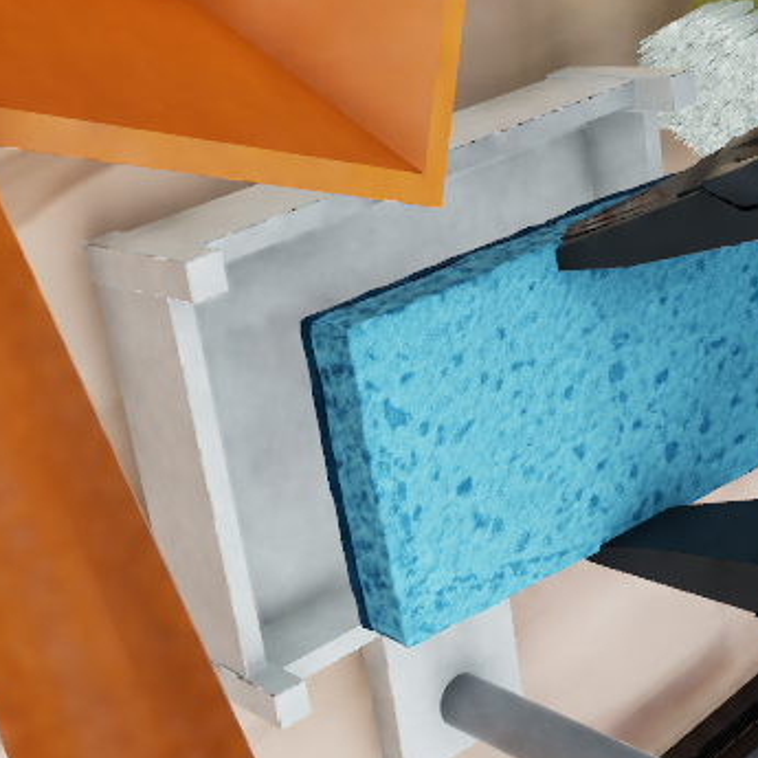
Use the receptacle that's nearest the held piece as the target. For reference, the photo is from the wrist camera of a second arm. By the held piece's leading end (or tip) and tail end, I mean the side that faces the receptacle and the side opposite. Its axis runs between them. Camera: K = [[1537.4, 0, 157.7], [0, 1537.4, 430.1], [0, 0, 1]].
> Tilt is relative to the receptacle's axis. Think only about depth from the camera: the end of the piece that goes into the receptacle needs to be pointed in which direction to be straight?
Toward the camera

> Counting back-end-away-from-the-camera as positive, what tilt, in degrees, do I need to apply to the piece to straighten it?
5 degrees

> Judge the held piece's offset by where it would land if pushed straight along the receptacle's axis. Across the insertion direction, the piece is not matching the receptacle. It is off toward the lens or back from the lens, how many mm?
Toward the lens, 4.6 mm.

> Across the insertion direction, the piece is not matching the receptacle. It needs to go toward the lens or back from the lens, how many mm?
Back from the lens, 4.6 mm.

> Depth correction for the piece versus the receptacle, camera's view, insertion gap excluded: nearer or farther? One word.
farther

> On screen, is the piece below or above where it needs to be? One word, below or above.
above
